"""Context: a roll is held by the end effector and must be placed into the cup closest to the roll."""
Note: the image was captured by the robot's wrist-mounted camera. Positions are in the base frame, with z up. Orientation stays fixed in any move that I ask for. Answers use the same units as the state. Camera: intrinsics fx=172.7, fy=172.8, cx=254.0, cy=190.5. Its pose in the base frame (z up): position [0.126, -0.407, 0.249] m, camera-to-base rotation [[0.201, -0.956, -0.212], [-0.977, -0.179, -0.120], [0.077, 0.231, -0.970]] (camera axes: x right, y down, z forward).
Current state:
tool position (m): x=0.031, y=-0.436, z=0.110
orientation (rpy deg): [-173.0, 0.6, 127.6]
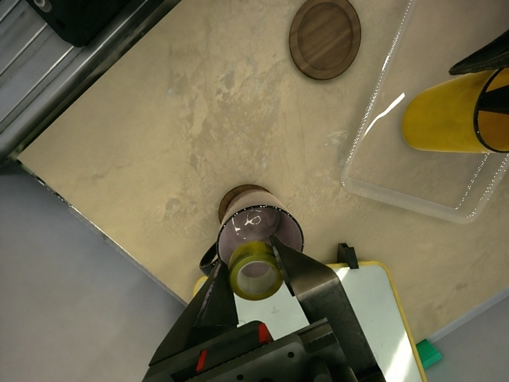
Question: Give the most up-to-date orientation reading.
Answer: [-173.0, 0.6, 127.6]
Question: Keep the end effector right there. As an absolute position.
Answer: x=0.031, y=-0.436, z=0.110
